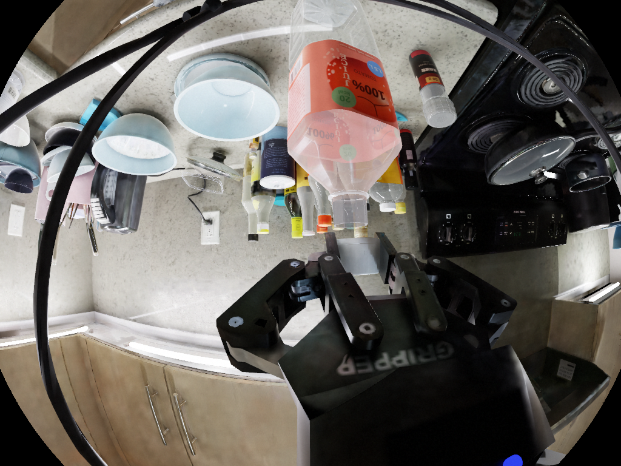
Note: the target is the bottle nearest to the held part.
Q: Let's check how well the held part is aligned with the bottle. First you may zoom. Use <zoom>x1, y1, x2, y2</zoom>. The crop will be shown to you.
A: <zoom>310, 180, 410, 280</zoom>
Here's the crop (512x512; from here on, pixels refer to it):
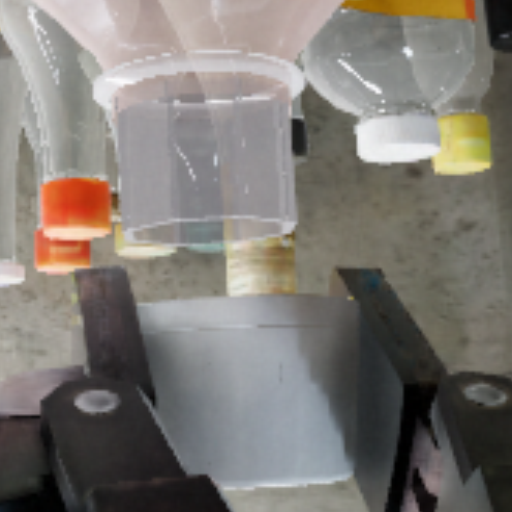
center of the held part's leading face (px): x=239, y=307
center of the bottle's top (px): x=208, y=232
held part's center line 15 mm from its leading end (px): x=243, y=419
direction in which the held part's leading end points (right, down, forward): [-0.02, -0.99, 0.13]
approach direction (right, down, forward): [-0.03, -0.99, 0.13]

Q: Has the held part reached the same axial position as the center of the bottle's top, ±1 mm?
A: no
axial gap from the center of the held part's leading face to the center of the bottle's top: 12 mm
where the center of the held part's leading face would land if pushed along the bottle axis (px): x=234, y=216
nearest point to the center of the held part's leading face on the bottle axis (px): x=213, y=316

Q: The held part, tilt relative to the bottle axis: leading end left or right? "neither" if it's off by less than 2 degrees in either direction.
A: neither

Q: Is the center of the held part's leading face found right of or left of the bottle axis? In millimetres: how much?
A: 4 mm right

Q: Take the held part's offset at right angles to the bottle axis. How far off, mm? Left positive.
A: -4 mm

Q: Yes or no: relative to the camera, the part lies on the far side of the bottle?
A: No

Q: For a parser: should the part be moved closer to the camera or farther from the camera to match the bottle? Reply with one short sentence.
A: It should be moved farther from the camera.
